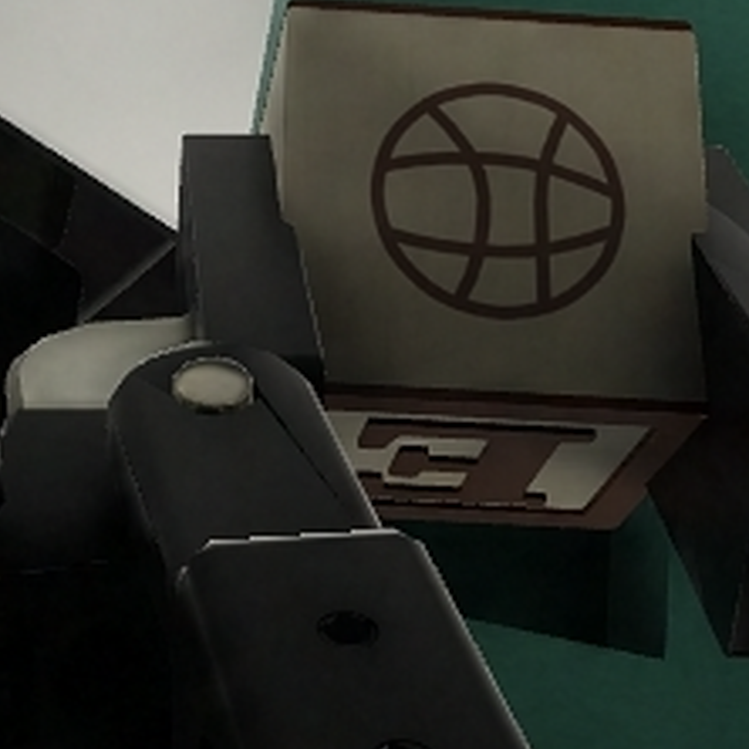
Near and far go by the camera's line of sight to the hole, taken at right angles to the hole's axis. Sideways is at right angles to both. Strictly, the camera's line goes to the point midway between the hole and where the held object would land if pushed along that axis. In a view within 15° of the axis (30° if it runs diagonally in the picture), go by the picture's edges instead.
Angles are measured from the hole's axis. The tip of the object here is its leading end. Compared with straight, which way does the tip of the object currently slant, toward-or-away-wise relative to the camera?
Away from the camera
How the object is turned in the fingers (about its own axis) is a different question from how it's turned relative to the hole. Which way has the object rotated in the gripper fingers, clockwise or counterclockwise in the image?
Clockwise
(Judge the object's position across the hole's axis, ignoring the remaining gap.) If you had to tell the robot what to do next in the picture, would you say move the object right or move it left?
I'd say move it right.
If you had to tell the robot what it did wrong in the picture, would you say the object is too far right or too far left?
I'd say it's too far left.
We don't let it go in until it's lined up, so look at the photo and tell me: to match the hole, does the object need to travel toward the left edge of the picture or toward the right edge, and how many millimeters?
Toward the right edge, 9 mm
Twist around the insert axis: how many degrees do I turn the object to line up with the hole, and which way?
8°, clockwise
